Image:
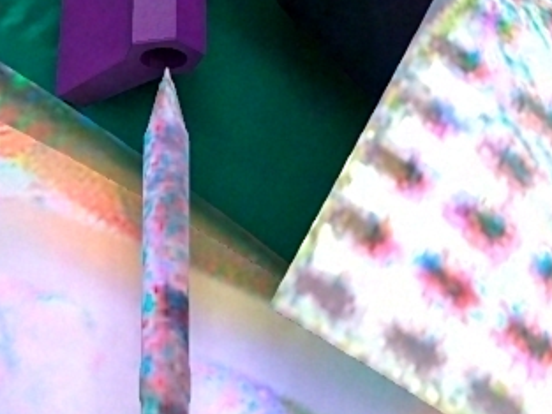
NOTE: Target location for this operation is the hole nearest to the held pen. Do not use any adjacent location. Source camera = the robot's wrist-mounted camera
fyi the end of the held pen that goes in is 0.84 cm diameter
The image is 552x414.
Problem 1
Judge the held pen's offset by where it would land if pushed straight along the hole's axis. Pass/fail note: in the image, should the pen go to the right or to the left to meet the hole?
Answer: To the left

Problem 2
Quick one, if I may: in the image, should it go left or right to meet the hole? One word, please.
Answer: left

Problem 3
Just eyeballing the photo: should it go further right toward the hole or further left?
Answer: It should go further left.

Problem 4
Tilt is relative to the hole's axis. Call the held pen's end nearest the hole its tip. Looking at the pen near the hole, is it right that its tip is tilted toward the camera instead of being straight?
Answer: No
